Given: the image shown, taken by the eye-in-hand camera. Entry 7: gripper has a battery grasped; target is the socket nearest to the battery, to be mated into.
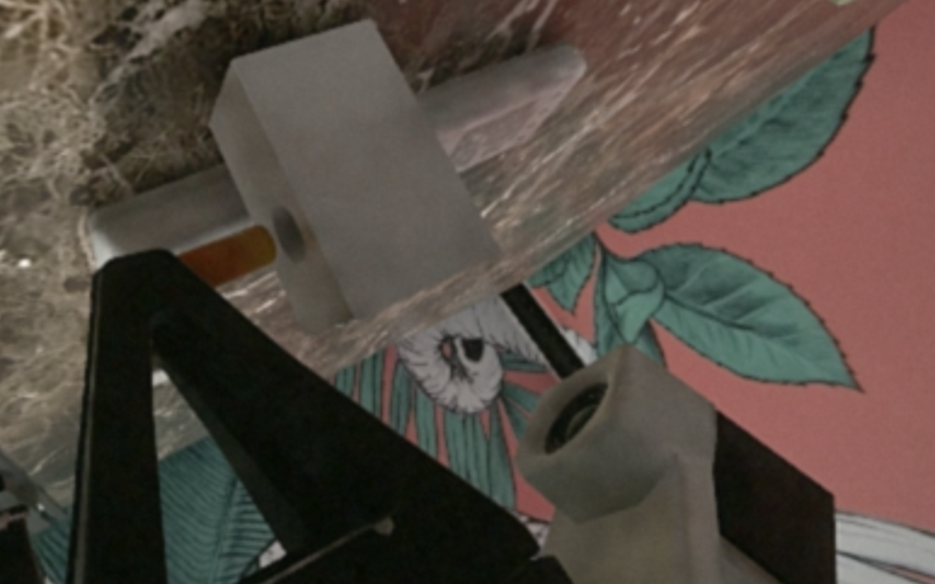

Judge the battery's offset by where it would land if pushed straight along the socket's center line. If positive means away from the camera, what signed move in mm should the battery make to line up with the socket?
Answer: -10 mm
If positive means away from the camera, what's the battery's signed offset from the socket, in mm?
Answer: +10 mm
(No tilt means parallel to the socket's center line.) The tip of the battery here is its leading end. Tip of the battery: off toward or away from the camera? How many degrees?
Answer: Away, 14°
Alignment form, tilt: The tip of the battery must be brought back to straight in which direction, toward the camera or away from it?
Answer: The tip must be brought back 14° toward the camera.
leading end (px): [267, 242]
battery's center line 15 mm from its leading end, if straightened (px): [210, 265]
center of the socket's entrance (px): [288, 234]
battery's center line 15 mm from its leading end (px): [216, 263]
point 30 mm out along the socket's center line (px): [163, 285]
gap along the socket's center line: 2 mm
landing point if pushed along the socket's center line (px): [273, 239]
